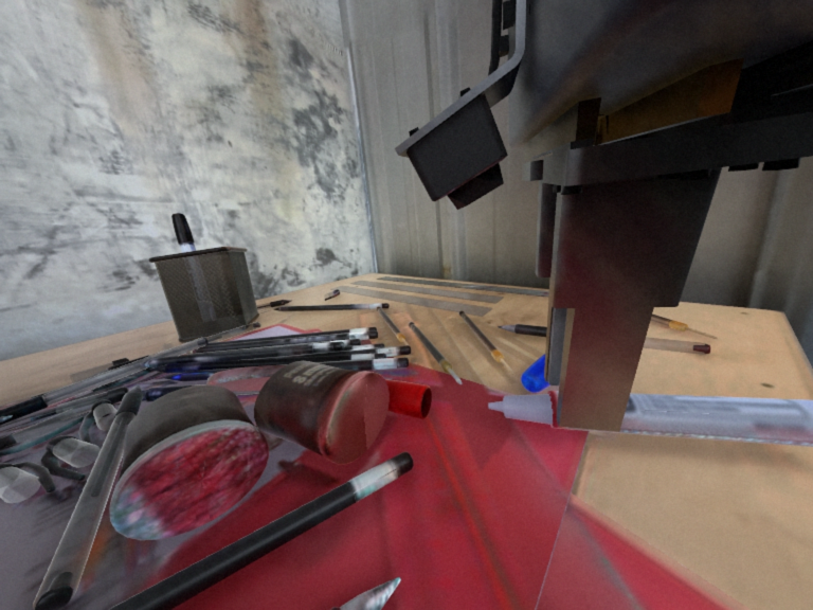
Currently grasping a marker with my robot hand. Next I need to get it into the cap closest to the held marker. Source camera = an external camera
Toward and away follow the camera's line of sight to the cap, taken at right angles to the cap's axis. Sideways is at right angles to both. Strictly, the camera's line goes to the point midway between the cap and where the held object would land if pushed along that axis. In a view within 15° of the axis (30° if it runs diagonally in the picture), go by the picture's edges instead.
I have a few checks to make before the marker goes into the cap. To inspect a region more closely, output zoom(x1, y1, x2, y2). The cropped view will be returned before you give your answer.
zoom(390, 290, 620, 520)
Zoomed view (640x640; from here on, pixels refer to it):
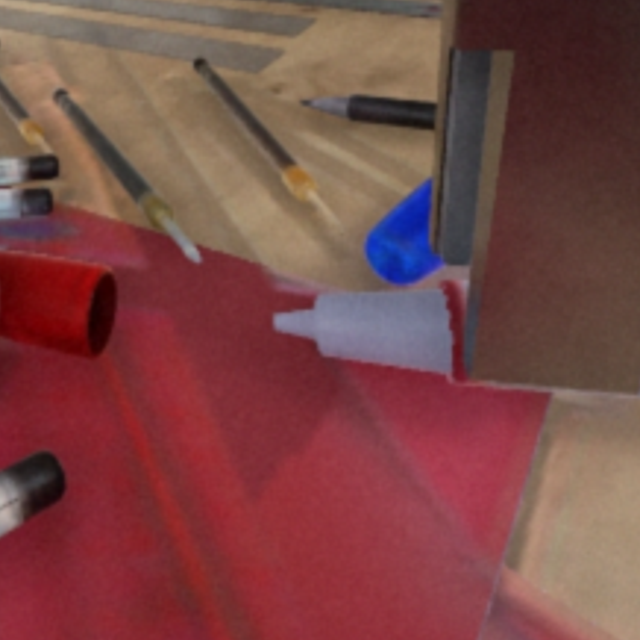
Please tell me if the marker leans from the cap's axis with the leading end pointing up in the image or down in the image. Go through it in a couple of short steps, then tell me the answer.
Leading end at (274, 321)
20 mm back along its center line: (412, 330)
If it were straight, that would be at (413, 349)
The difference has a component of 19.1 px up in the image
At about 7.07 px/mm, that's 19.1 / 7.07 = 2.7 mm
Its tail end leans asin(2.7 / 20) = 8° that way, so its leading end points down in the image
Final answer: Down
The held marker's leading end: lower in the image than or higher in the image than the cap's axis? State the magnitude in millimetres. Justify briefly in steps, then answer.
Leading end at (274, 321), cap at (102, 312)
Gap along the axis ≈ 29.7 mm
Pushed straight in, it lands at (100, 287)
Its miss has a component of 24.4 px up in the image
Scale that way ≈ 5.97 px/mm
Offset = 24.4 / 5.97 = 4.1 mm
Final answer: 4.1 mm higher
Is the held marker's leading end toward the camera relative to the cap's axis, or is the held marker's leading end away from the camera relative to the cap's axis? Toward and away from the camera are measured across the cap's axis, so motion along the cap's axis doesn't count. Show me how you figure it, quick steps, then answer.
Leading end at (274, 321), cap at (102, 312)
Gap along the axis ≈ 29.7 mm
Pushed straight in, it lands at (100, 287)
Its miss has a component of 6.2 px toward the camera
Scale that way ≈ 1.88 px/mm
Offset = 6.2 / 1.88 = 3.3 mm
Final answer: Toward
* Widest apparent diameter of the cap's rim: 82 px
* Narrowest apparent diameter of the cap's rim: 25 px
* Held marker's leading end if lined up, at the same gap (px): (274, 349)
